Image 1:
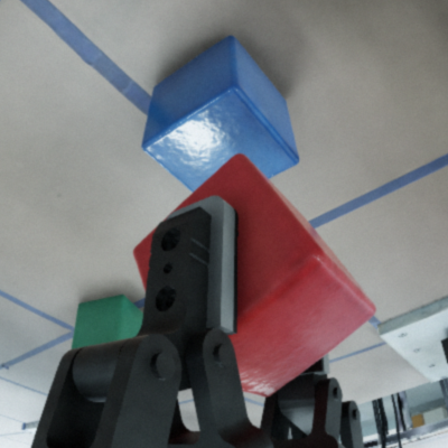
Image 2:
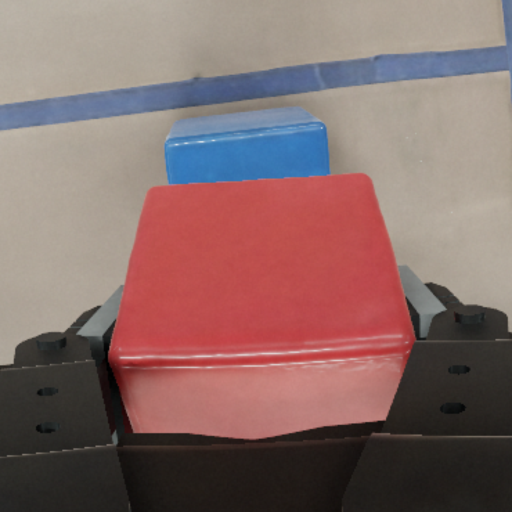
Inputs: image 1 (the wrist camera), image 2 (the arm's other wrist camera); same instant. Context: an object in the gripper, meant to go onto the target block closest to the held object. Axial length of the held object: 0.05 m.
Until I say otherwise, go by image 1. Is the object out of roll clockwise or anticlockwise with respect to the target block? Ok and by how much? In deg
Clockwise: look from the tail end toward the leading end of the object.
clockwise, 1 degree
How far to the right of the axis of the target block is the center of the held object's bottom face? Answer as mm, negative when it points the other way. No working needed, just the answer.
0.0
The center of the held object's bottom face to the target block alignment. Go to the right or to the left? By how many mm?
0.0 mm
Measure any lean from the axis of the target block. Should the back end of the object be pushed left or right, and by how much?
Left, 20°
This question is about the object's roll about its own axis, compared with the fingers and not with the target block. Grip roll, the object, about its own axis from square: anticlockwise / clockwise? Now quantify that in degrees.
clockwise, 1 degree
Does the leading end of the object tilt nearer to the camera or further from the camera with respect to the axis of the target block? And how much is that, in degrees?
further, 8 degrees
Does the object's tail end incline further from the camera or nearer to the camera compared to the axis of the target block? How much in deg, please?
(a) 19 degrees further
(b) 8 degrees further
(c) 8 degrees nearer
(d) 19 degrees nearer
c
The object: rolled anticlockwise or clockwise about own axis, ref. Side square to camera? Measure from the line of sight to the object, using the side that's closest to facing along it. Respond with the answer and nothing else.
anticlockwise
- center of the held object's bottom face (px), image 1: (224, 233)
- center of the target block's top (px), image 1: (222, 156)
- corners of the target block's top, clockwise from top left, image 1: (139, 149), (235, 86), (301, 164), (212, 211)
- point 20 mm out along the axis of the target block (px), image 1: (223, 190)
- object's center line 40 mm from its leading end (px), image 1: (274, 317)
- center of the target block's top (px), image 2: (253, 213)
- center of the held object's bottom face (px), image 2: (264, 259)
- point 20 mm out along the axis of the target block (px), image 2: (258, 233)
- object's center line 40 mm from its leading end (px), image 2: (266, 397)
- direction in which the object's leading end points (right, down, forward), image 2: [0.05, -0.49, 0.87]
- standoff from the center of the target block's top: 41.4 mm
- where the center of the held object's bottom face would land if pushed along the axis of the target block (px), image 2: (252, 213)
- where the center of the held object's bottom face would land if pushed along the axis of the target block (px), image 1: (222, 156)
